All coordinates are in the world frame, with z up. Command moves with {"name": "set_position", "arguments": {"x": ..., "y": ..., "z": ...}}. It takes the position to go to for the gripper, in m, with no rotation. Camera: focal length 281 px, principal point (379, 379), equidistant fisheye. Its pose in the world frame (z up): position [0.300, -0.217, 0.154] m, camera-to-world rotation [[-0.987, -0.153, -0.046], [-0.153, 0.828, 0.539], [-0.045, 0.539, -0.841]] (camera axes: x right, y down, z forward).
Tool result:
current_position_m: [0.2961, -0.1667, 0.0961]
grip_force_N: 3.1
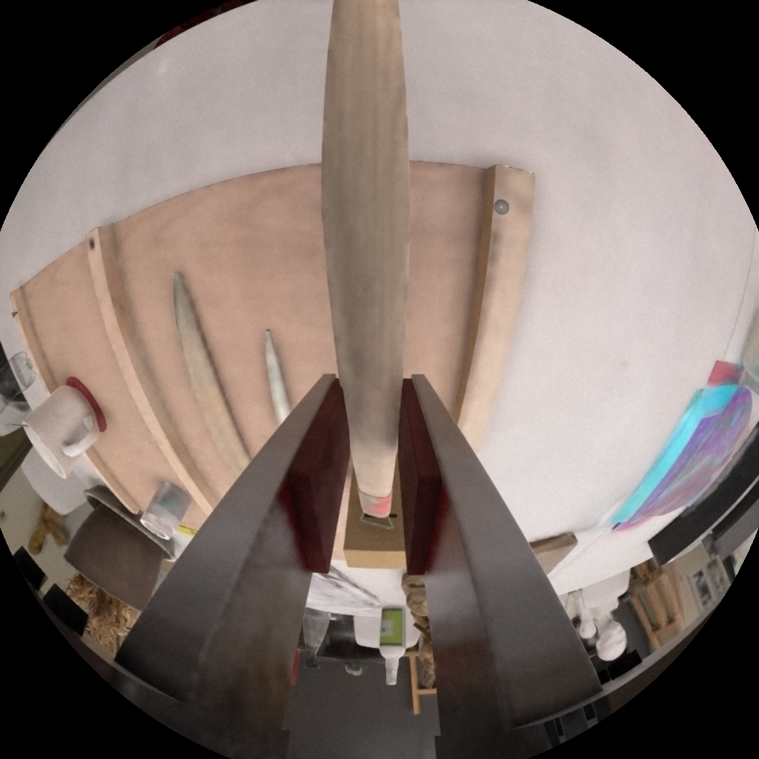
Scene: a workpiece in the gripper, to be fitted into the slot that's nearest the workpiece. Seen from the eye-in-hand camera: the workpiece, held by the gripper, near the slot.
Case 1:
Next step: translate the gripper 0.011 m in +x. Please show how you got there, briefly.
Now at [0.2961, -0.1667, 0.0961]
Move by [0.0110, 0.0000, 0.0000]
x: 0.2961 + 0.0110 = 0.3071
y: -0.1667 + 0.0000 = -0.1667
z: 0.0961 + 0.0000 = 0.0961
So: {"name": "set_position", "arguments": {"x": 0.3071, "y": -0.1667, "z": 0.0961}}
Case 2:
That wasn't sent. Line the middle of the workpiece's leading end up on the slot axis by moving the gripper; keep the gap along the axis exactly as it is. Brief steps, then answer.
Now at [0.2961, -0.1667, 0.0961]
Move by [-0.0010, -0.0002, -0.0087]
x: 0.2961 - 0.0010 = 0.2951
y: -0.1667 - 0.0002 = -0.1669
z: 0.0961 - 0.0087 = 0.0874
So: {"name": "set_position", "arguments": {"x": 0.2951, "y": -0.1669, "z": 0.0874}}
